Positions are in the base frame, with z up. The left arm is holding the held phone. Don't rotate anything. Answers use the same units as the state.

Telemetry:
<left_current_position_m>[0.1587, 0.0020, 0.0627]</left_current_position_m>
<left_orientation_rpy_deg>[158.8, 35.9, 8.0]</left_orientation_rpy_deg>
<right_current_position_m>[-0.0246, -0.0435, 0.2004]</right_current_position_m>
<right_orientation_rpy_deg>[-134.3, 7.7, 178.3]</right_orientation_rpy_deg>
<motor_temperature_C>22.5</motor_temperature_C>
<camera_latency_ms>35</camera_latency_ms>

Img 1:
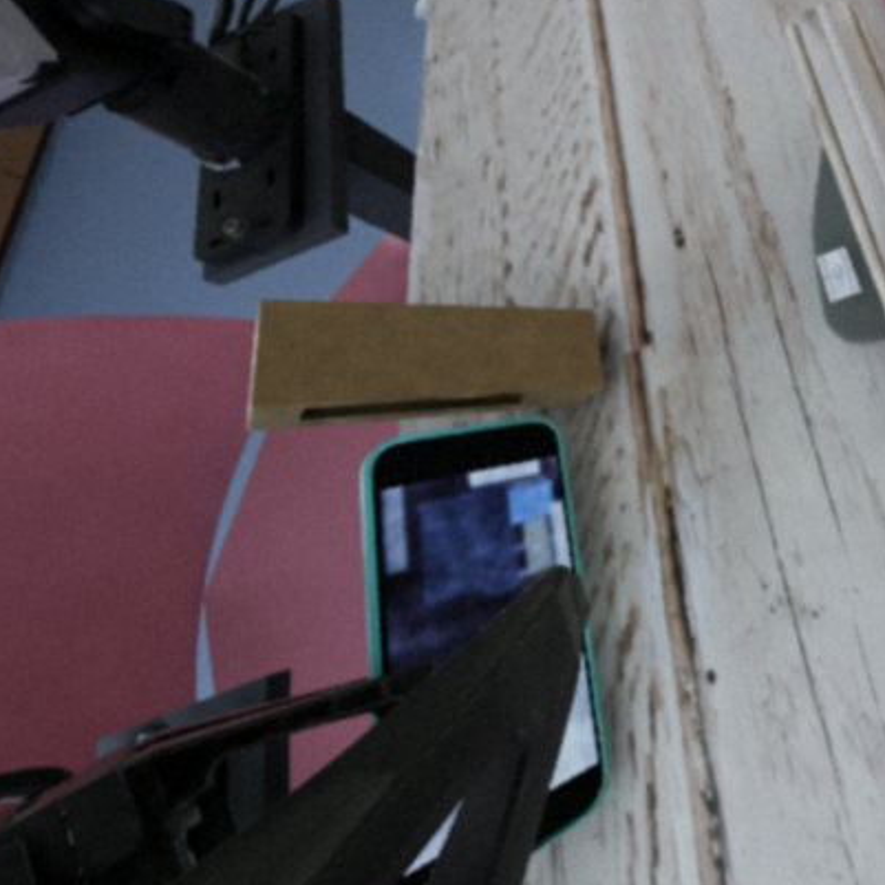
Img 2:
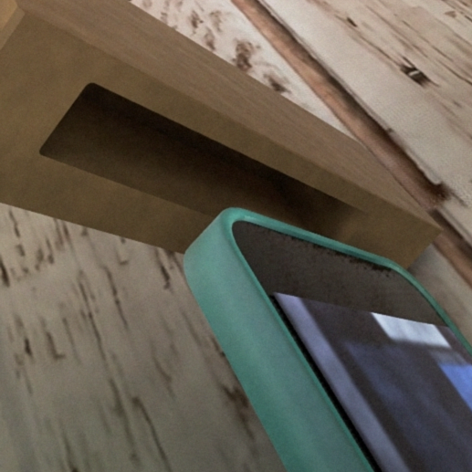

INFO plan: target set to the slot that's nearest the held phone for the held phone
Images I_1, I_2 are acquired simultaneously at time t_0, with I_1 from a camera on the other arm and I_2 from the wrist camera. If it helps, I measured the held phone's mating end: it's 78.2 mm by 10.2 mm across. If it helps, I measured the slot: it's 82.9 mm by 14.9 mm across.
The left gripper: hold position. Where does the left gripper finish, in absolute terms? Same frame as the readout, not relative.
[0.1587, 0.0020, 0.0627]
